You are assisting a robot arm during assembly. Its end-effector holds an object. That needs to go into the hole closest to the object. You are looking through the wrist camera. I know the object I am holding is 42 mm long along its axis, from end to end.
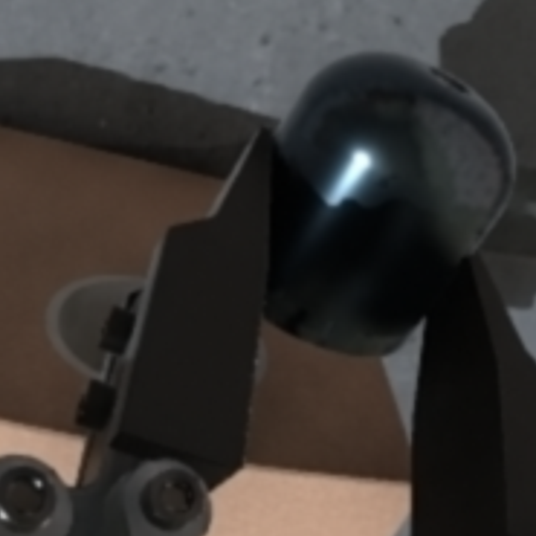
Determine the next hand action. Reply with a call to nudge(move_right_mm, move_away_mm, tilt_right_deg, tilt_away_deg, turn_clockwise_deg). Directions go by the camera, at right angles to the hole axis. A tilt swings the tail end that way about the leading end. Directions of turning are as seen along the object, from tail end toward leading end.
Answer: nudge(-23.5, 2.0, -10, 2, 0)
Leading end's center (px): x=313, y=286
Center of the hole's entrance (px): x=158, y=333
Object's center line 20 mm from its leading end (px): x=374, y=194
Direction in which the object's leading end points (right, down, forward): [-0.50, 0.76, 0.43]
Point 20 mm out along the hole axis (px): x=182, y=244
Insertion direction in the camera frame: [-0.34, 0.84, 0.42]
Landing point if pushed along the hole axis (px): x=275, y=380
